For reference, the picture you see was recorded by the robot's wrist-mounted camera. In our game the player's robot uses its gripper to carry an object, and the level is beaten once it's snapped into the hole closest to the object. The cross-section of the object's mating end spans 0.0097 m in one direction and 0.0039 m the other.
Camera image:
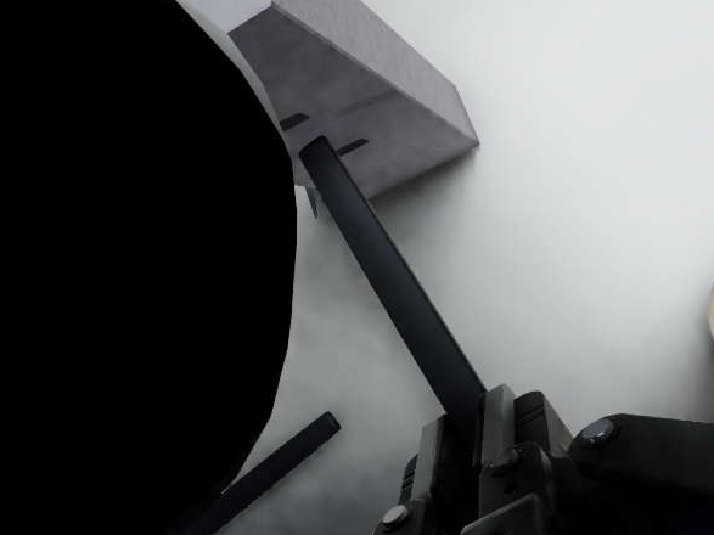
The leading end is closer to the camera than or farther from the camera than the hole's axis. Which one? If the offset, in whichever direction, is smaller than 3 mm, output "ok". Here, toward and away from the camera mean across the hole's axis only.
Farther

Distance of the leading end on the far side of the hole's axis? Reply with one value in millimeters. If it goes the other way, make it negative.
3.7

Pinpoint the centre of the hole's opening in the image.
[281, 127]

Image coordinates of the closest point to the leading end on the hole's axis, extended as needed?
[288, 146]

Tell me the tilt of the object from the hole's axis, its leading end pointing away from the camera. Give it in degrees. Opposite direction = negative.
2

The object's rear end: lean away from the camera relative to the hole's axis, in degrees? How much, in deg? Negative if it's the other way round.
-2

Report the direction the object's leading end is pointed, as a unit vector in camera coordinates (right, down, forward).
[-0.49, -0.85, 0.17]

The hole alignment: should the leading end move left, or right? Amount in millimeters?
5.5 mm left

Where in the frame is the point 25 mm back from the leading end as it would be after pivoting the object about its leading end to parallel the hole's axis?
[346, 232]

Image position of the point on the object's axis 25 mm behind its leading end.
[359, 225]

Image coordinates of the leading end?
[310, 142]

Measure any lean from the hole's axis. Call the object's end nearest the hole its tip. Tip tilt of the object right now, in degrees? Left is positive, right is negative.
+8°

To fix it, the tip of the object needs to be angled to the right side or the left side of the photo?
It needs to be angled to the right side.

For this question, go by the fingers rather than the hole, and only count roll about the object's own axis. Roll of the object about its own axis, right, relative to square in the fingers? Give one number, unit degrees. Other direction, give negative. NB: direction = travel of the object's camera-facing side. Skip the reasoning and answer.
0

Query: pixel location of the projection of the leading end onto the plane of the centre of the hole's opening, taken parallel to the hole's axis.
[302, 123]

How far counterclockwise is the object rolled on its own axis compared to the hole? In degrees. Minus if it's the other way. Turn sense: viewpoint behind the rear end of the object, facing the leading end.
-2
